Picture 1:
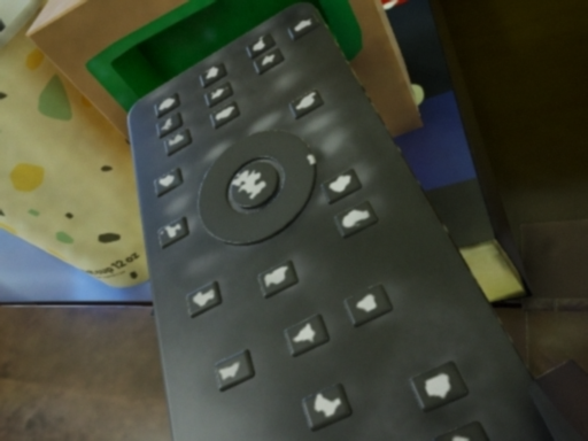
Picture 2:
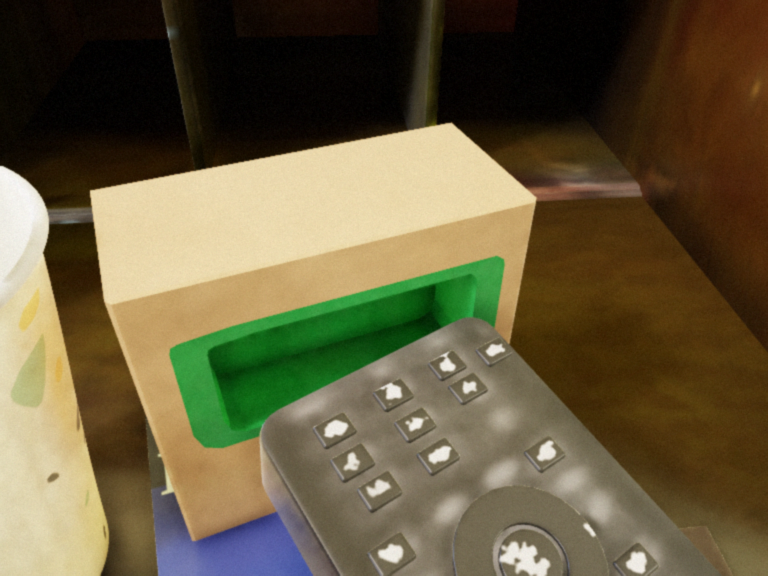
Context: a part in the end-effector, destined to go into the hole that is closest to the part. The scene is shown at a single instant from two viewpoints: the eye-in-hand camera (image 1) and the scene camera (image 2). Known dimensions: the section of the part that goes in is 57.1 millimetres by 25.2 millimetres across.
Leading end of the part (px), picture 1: (234, 81)
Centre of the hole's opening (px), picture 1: (224, 56)
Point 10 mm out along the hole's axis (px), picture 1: (221, 76)
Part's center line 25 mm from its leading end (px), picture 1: (255, 142)
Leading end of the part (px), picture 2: (368, 388)
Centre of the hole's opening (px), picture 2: (353, 354)
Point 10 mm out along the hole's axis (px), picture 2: (369, 385)
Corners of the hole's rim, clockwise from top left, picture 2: (205, 345), (478, 271), (467, 360), (227, 437)
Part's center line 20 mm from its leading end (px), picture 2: (421, 461)
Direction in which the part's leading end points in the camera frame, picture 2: [-0.56, -0.67, 0.49]
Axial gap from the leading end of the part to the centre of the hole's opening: 7.0 mm
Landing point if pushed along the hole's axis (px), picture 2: (357, 367)
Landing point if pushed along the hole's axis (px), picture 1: (235, 67)
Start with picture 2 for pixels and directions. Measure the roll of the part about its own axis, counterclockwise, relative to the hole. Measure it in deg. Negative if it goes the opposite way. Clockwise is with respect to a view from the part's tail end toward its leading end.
-1
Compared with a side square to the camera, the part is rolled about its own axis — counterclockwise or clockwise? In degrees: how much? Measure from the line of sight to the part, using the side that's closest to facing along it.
23° clockwise
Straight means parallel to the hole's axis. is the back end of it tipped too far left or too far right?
right
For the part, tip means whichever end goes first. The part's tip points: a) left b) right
a
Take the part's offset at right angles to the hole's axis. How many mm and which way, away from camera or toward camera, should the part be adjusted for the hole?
4.5 mm toward the camera.
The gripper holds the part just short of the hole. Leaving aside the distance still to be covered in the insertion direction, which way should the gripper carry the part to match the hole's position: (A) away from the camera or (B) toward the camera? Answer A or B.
B
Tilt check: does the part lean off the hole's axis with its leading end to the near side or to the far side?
Near side
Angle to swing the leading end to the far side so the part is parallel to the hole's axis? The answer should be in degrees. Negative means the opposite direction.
14
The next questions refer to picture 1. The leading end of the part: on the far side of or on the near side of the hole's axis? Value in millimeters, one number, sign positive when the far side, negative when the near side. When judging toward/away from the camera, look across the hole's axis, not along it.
2.9
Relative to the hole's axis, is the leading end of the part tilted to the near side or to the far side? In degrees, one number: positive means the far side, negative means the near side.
-1
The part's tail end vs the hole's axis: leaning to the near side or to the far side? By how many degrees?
1° to the far side
